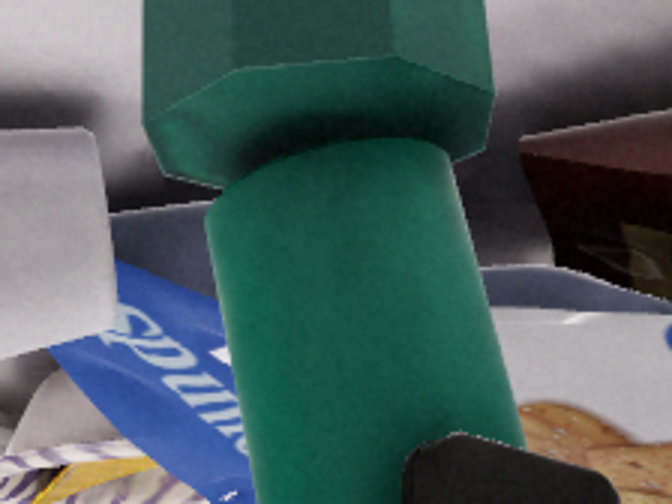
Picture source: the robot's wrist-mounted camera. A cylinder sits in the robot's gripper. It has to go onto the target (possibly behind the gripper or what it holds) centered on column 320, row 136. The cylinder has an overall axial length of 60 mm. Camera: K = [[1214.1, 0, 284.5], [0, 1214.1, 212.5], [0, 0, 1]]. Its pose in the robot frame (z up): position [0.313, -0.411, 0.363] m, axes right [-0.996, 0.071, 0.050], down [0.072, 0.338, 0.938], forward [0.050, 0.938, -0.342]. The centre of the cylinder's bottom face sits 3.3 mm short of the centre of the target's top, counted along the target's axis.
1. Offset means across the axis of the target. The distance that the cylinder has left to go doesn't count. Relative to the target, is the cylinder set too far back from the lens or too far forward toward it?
Too far back from the lens, 7.9 mm.
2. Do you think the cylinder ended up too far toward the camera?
No
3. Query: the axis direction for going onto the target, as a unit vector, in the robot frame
[0.00, 0.00, -1.00]
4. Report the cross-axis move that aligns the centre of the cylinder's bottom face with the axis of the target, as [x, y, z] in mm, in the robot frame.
[0.1, -7.9, 0.0]
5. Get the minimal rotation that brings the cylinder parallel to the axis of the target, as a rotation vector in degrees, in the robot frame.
[0, 11, 0]
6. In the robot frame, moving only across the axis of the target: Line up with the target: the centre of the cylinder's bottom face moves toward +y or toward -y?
-y
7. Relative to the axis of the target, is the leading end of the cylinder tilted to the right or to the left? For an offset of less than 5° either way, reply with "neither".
Left
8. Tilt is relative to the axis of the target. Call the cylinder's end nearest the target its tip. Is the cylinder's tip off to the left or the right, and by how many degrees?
The left, 11°
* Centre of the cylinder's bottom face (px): [326, 189]
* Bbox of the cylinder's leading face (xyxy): [202, 130, 447, 239]
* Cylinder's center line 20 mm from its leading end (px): [370, 351]
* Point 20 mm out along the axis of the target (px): [332, 309]
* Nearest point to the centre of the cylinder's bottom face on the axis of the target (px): [322, 164]
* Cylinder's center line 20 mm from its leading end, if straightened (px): [337, 356]
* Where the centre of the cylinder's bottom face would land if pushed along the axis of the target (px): [324, 163]
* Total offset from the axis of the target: 7.9 mm
